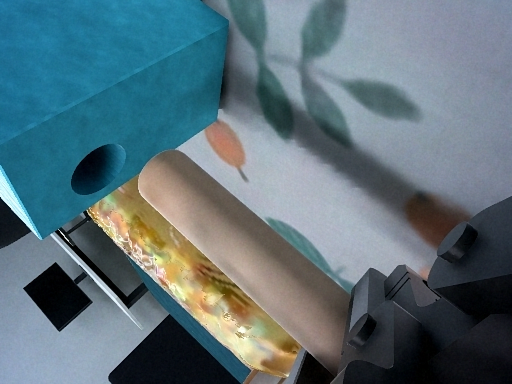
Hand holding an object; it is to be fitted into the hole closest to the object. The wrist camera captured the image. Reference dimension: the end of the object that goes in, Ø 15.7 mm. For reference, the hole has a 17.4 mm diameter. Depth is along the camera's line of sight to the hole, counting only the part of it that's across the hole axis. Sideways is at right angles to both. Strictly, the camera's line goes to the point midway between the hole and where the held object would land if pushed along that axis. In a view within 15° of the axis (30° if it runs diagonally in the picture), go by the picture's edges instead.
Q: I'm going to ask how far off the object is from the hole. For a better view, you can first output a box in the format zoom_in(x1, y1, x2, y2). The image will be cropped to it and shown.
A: zoom_in(0, 50, 280, 330)
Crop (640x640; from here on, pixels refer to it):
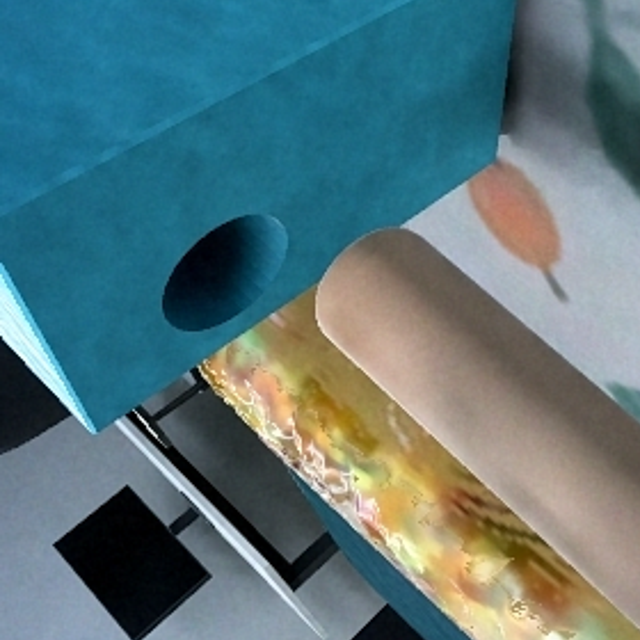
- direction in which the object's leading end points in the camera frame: [-0.74, -0.61, 0.29]
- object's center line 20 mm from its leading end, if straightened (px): [473, 372]
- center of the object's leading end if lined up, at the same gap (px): [291, 333]

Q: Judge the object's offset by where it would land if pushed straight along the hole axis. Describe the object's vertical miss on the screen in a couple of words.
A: Too far up
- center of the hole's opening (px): [227, 273]
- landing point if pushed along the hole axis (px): [285, 207]
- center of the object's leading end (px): [350, 265]
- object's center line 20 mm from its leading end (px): [471, 372]
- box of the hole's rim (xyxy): [162, 213, 287, 331]
